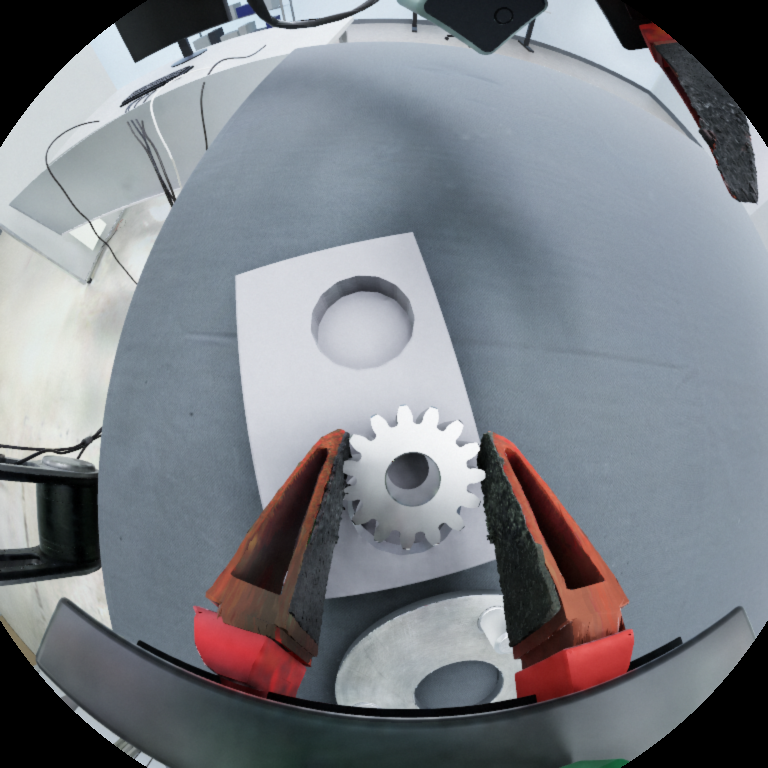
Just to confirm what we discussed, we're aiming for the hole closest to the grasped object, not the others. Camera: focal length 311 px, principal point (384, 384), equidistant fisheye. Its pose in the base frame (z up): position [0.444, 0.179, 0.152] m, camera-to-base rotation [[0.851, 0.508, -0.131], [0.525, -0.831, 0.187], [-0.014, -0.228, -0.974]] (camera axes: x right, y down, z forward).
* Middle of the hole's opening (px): (405, 500)
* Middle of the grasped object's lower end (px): (407, 468)
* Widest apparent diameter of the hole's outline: 115 px
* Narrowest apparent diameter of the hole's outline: 111 px
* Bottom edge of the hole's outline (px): (405, 555)
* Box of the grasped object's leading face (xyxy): [349, 410, 465, 524]
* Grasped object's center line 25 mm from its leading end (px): (412, 479)
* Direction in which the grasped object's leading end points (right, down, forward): [0.02, 0.15, 0.99]

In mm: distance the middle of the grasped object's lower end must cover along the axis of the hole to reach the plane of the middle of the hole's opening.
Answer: Can't tell exactly from nearly end-on: roughly 5 to 19 mm. A look from the side would settle it.
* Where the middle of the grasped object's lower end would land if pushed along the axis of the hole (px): (406, 467)

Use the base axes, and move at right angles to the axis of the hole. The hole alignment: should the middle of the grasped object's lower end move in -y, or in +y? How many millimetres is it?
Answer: -y, 11.5 mm

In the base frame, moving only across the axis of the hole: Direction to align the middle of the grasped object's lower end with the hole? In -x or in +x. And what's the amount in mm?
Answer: +x, 6.7 mm

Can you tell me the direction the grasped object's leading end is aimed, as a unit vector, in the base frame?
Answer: [-0.04, 0.07, -1.00]

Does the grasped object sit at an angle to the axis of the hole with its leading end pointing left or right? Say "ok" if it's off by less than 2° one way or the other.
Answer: ok

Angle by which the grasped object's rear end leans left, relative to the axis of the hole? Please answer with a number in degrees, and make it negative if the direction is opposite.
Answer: 0.3

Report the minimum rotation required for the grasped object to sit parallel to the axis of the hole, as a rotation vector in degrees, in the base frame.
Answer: [-4, -2, 0]

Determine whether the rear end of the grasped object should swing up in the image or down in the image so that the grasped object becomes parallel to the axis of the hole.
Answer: Up

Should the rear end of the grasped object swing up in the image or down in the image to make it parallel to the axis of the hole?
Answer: Up

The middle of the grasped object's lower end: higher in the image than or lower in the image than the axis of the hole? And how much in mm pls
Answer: Higher, 13.3 mm

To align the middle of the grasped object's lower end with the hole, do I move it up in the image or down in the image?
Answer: Down
